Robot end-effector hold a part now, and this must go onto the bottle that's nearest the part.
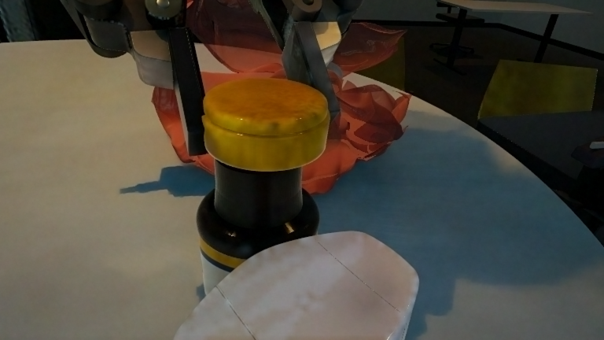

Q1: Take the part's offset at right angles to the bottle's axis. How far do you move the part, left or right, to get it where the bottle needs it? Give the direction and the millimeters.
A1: 2.4 mm left

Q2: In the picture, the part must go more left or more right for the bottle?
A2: More left

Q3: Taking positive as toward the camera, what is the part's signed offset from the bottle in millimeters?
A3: +5.7 mm
